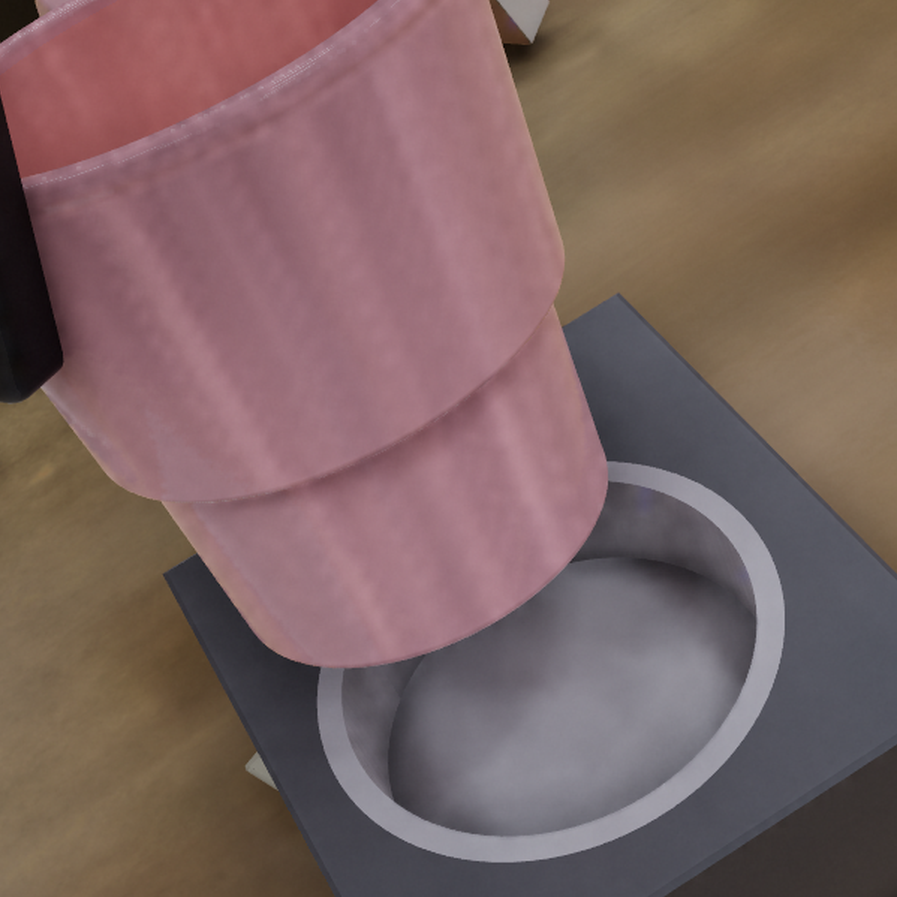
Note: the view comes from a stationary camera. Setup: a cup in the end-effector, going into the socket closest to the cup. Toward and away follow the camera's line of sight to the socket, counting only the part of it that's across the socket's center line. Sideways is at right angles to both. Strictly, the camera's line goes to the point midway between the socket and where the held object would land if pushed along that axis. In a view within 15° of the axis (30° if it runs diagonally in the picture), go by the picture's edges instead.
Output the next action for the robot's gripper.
Swing the cup's rear end 13 degrees toward the viewer, pivoting on its lower end. Shift the cup 6.3 mm to the right and 14.4 mm toward the viewer. Then slide it straight in.
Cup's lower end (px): (426, 536)
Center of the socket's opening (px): (543, 646)
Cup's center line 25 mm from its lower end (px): (339, 366)
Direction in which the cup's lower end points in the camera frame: [0.35, 0.73, 0.59]
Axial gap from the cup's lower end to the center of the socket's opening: 11.0 mm
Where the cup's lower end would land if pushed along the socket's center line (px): (456, 591)
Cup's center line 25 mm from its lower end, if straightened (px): (349, 394)
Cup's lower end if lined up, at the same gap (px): (515, 591)
